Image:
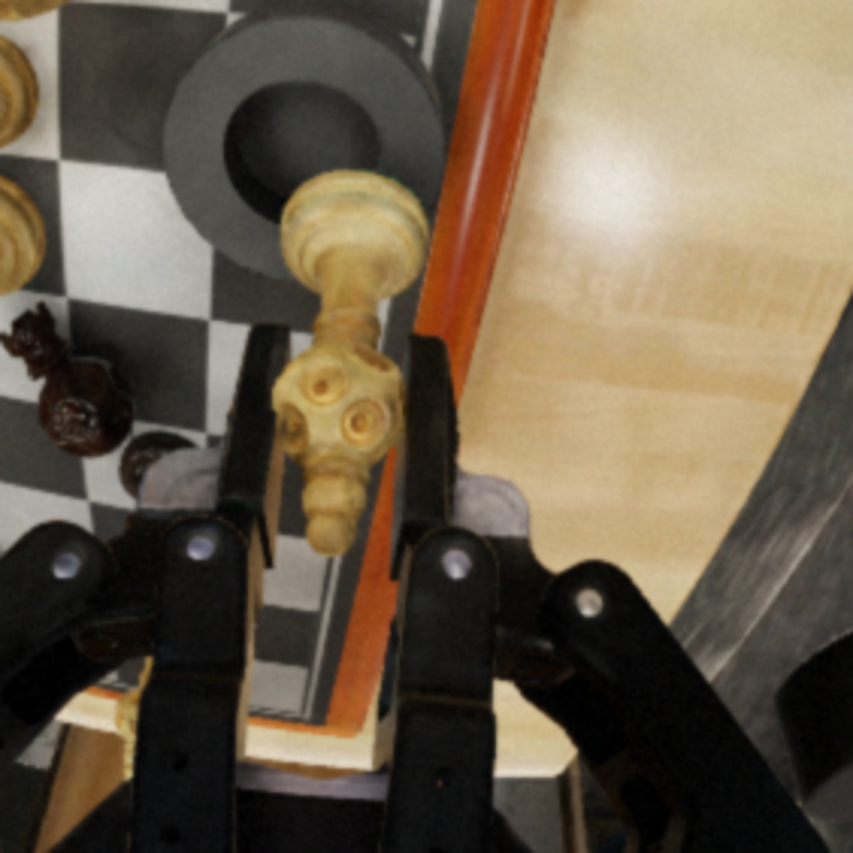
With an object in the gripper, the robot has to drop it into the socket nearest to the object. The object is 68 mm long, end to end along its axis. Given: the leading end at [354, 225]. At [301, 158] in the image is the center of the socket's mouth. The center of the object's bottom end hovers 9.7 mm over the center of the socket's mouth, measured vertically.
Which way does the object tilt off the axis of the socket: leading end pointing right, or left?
left
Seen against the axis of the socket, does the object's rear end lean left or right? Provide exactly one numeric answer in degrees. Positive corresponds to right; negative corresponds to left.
3
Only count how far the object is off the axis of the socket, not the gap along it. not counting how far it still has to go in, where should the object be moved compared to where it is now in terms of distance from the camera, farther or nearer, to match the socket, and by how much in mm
nearer, 7.6 mm
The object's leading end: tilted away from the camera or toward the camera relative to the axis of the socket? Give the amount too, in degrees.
toward, 15°
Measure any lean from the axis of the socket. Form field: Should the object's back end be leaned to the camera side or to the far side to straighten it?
The back end should be leaned 15° to the camera side.
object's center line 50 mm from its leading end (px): [337, 444]
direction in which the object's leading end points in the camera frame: [0.05, -0.72, 0.70]
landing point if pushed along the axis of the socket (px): [357, 204]
